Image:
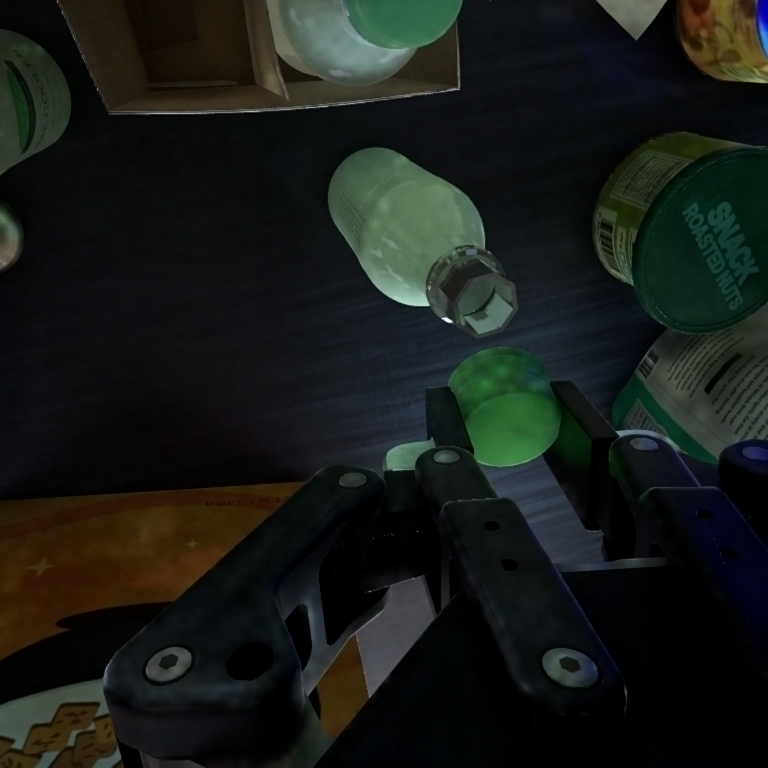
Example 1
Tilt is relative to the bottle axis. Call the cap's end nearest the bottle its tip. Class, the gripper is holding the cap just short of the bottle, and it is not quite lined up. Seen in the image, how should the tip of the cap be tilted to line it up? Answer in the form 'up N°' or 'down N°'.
down 11.0°
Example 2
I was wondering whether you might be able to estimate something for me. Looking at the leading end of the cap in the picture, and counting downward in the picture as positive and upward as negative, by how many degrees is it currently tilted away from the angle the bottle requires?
-11.0°
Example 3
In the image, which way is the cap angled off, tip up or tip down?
Tip up
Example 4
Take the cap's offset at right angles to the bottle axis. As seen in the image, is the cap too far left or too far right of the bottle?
Too far left
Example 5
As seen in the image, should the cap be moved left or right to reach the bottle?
Right
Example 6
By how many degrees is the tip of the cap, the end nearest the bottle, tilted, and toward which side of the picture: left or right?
8.5° to the right
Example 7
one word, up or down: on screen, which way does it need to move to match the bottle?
up
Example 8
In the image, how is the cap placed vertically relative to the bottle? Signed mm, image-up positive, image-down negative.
-10 mm
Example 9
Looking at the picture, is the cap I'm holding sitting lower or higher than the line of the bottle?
lower
